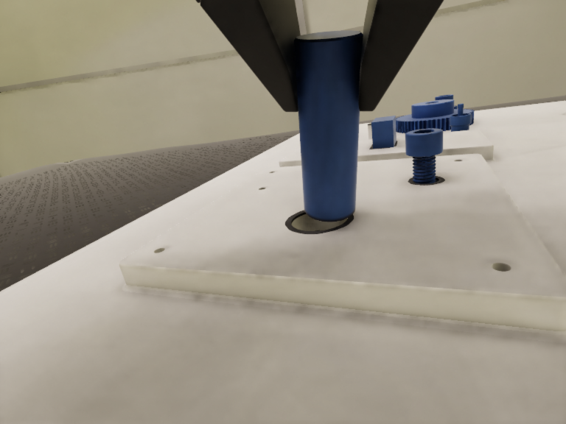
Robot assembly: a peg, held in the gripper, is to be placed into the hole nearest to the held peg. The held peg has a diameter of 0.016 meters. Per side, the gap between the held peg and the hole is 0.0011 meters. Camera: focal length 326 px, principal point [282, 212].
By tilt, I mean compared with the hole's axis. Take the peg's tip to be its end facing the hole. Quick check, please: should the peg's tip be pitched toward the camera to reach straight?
Yes

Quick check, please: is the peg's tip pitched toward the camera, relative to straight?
No

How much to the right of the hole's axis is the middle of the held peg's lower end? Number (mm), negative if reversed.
3.7

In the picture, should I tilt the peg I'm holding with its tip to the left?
No

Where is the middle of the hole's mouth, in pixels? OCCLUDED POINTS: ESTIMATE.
[319, 219]

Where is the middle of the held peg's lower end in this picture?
[329, 208]

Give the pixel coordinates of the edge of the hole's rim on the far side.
[318, 209]

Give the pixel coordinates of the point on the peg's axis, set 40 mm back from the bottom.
[328, 73]

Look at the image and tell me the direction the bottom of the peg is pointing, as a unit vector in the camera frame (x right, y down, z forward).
[0.09, 0.83, 0.55]

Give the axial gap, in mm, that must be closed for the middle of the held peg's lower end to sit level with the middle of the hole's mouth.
3.3 mm

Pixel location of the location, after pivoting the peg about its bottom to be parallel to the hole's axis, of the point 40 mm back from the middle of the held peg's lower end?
[313, 72]
